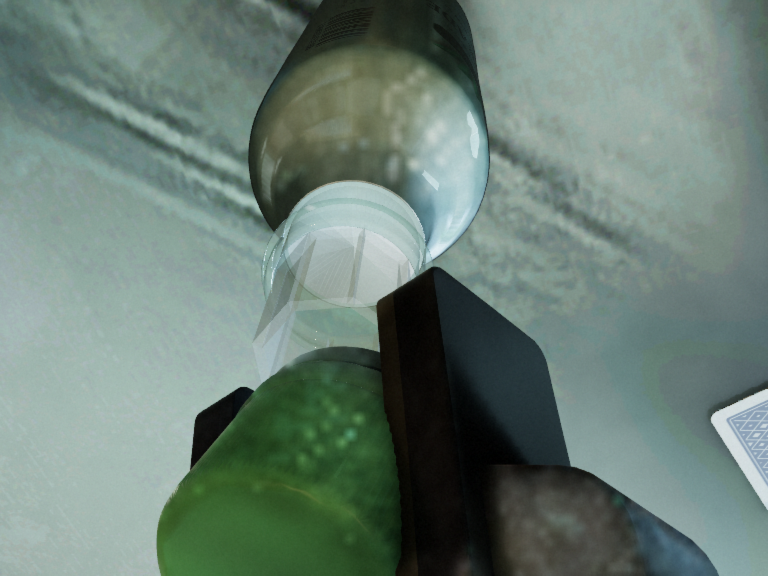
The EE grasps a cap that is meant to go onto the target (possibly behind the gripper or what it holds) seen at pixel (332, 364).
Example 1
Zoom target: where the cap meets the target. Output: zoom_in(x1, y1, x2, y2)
zoom_in(150, 106, 620, 576)
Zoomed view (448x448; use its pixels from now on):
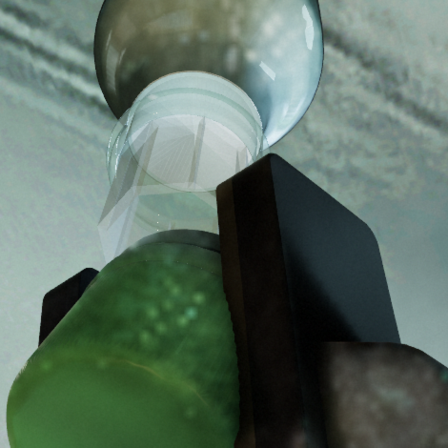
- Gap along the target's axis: 14.8 mm
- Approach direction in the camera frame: [0.05, -0.50, 0.87]

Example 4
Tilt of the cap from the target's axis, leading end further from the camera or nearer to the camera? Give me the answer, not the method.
Further
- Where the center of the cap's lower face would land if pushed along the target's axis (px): [210, 249]
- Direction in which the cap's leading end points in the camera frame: [0.30, -0.39, 0.87]
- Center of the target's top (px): [173, 246]
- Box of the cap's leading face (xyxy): [104, 227, 306, 409]
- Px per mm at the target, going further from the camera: 6.1

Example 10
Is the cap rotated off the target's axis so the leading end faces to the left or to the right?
Right

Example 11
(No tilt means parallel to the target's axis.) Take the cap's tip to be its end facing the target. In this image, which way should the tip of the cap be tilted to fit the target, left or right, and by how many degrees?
Left, 15 degrees
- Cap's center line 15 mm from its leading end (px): [153, 406]
